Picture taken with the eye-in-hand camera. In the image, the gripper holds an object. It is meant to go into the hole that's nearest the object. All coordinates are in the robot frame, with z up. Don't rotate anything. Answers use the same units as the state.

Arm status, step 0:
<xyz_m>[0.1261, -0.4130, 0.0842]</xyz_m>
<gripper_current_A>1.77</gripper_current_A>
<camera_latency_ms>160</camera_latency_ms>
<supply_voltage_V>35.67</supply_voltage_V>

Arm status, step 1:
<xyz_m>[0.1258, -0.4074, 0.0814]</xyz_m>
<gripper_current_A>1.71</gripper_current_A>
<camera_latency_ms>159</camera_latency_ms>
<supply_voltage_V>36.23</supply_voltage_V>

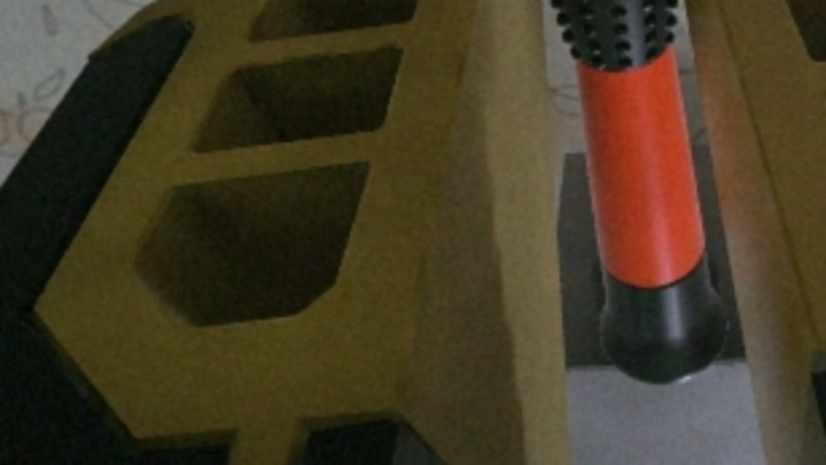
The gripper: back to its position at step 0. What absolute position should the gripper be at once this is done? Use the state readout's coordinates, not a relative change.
[0.1261, -0.4130, 0.0842]

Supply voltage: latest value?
36.23 V
